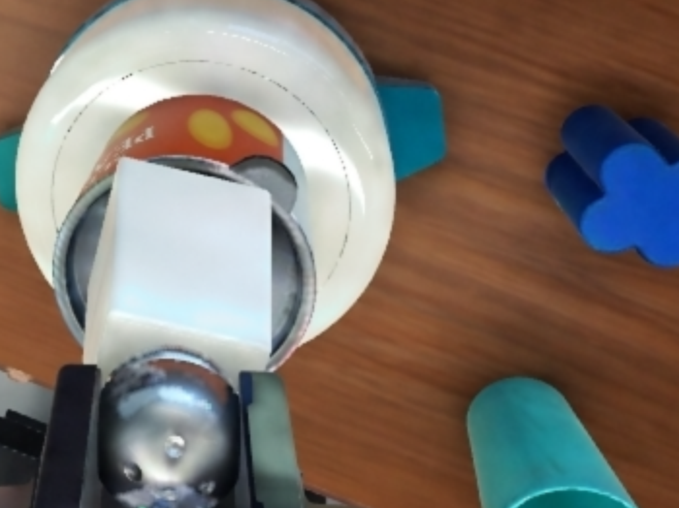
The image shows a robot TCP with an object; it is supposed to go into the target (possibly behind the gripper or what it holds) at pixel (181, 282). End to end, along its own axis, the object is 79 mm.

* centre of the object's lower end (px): [177, 239]
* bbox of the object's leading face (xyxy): [87, 153, 271, 321]
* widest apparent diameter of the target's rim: 239 px
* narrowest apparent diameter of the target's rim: 211 px
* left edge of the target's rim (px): [66, 253]
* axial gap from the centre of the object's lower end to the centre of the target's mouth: 7.1 mm
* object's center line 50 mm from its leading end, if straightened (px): [147, 361]
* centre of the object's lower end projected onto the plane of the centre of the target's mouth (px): [180, 226]
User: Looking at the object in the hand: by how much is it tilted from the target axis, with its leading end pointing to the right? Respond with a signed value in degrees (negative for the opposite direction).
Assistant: -5
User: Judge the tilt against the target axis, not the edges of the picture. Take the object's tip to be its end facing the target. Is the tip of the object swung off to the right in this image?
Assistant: No.
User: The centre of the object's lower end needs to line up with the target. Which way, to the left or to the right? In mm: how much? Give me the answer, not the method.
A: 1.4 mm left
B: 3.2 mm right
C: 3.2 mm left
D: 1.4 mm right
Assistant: B
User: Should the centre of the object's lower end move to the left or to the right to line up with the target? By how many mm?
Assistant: right, 3.2 mm
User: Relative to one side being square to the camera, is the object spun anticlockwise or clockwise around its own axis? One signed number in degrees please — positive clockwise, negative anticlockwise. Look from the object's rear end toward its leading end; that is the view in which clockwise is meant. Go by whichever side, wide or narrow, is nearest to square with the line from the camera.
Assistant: 11
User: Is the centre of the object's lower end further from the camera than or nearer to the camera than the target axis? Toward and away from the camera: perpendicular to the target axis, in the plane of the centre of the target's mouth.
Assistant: nearer
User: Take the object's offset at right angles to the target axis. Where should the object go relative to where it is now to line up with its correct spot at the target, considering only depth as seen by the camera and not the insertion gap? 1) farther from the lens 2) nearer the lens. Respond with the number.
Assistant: 1
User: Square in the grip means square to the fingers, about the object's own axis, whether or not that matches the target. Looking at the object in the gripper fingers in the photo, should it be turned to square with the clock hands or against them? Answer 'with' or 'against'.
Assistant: against
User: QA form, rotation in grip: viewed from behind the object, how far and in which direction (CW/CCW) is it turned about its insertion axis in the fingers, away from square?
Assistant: 12° CW
